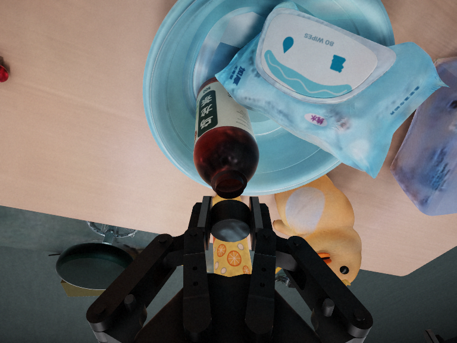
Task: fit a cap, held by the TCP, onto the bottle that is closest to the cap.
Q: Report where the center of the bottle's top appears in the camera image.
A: (229, 183)

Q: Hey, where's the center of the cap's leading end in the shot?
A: (230, 212)

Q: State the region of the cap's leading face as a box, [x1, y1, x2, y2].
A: [210, 199, 250, 224]

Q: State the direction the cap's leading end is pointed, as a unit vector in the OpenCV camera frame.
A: [0.02, -0.67, 0.75]

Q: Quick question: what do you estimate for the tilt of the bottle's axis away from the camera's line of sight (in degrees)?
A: 44.4°

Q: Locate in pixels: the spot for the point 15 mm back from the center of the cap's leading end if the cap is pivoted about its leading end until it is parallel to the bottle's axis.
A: (232, 228)

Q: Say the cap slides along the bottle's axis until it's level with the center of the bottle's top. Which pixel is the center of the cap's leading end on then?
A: (227, 182)

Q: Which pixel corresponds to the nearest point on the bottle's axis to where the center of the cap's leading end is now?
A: (232, 213)

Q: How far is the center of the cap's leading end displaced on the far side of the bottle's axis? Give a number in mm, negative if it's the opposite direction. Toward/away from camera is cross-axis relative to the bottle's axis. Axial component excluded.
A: -1.8

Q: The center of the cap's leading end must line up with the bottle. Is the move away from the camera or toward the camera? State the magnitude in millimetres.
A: Away, 1.8 mm

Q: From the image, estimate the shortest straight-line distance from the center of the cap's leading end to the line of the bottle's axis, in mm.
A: 2.5 mm
